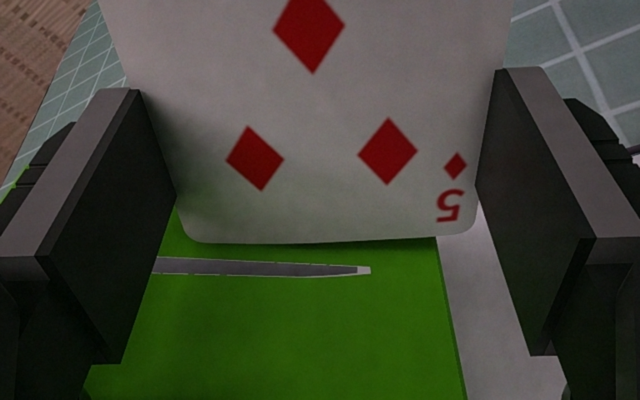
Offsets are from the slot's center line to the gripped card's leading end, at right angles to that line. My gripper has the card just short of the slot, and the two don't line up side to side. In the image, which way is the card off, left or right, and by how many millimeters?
Right, 23.2 mm
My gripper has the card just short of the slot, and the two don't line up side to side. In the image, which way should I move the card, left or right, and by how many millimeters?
Left, 23.2 mm
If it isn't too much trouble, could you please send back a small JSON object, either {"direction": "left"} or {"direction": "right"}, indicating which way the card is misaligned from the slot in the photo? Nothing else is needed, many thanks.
{"direction": "right"}
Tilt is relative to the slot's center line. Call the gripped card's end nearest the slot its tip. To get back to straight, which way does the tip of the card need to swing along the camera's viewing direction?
Away from the camera
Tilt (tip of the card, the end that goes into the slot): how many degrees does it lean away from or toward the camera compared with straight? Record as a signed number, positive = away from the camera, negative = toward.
-2°
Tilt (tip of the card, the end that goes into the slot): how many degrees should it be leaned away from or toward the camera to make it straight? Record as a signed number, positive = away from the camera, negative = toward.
2°
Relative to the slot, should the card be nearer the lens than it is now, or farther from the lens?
Nearer
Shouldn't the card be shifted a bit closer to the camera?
Yes
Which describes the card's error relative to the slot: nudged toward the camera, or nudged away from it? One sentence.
It's nudged away from the camera.
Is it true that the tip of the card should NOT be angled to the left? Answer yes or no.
no
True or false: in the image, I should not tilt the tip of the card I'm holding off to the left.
False
